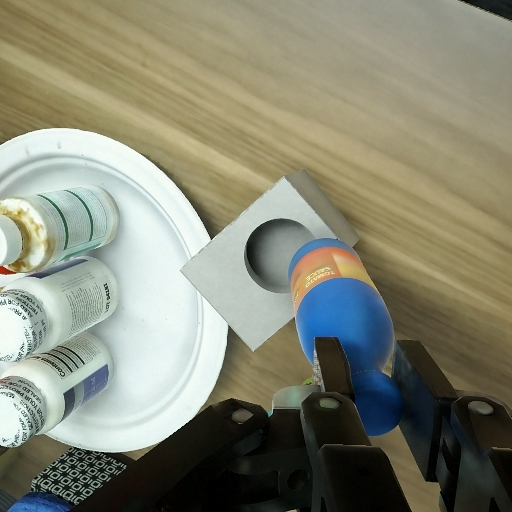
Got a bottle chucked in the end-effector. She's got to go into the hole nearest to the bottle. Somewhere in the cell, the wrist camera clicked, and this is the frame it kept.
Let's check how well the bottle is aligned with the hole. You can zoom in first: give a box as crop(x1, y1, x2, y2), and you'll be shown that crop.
crop(160, 120, 460, 420)
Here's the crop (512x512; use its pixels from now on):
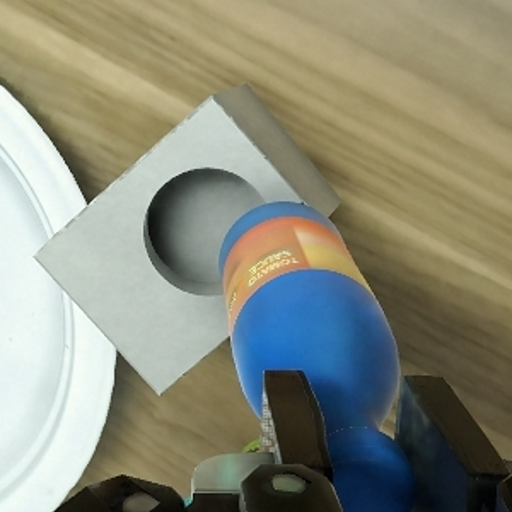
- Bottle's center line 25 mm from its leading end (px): (294, 296)
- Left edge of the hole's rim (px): (142, 232)

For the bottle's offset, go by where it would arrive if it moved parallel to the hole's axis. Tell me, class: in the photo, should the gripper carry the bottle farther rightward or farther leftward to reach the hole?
It should carry it farther leftward.

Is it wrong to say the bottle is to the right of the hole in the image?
No

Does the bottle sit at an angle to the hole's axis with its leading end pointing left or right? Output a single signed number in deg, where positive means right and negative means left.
-2

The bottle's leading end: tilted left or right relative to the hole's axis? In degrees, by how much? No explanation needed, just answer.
2° left
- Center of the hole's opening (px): (207, 232)

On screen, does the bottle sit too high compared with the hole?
No

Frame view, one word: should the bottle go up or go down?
up
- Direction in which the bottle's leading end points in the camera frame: [-0.01, -0.31, 0.95]
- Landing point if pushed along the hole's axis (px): (280, 257)

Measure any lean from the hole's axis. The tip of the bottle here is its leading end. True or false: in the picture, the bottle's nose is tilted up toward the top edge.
True

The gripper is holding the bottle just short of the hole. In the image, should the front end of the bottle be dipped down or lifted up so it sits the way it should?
down
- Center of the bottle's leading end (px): (281, 260)

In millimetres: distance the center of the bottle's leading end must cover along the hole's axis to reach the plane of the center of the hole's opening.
Can't tell exactly from nearly end-on: about 0 to 26 mm. A look from the side would settle it.
